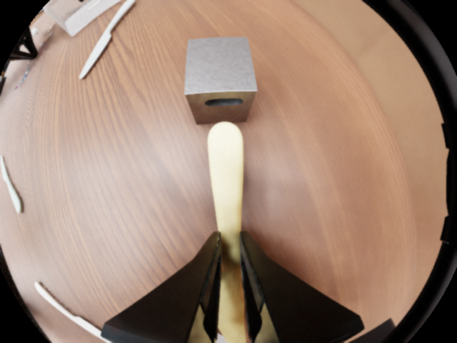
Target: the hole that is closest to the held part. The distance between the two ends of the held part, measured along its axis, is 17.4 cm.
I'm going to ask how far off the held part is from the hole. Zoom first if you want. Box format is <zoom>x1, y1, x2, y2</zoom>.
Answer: <zoom>130, 60, 310, 240</zoom>
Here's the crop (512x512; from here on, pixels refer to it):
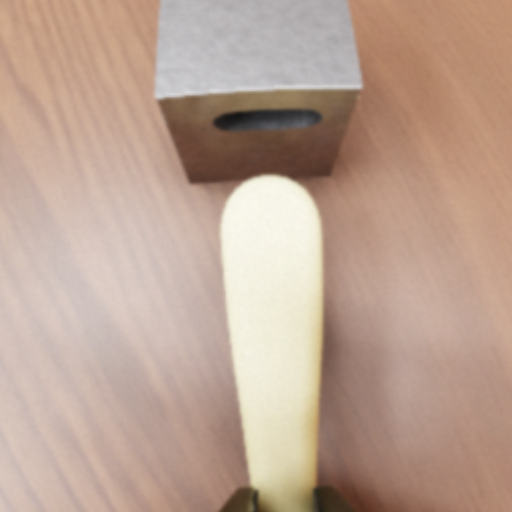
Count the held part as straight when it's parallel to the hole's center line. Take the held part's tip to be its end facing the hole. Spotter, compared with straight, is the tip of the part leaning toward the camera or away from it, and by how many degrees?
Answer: Away from the camera, 4°
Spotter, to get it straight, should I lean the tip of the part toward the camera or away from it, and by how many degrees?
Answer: Toward the camera, 4°
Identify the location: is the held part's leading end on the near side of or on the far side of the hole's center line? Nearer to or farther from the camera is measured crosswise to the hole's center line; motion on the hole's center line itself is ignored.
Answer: Far side
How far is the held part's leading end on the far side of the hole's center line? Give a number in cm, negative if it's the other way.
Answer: 1.29
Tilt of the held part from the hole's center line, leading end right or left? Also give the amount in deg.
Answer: 1 degree right
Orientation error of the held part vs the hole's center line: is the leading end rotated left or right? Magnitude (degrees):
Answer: 1 degree right
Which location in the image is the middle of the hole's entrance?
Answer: [267, 120]
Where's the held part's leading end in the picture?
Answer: [268, 177]
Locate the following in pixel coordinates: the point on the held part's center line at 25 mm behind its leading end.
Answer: [273, 281]
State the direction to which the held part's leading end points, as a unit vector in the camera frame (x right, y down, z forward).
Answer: [-0.06, -0.98, 0.16]
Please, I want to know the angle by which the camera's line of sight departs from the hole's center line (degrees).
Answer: 61
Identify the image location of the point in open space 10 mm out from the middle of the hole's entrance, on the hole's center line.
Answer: [270, 162]
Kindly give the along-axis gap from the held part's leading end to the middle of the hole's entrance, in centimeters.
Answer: 0.82
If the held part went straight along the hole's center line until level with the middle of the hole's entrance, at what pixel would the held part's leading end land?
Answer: [266, 146]
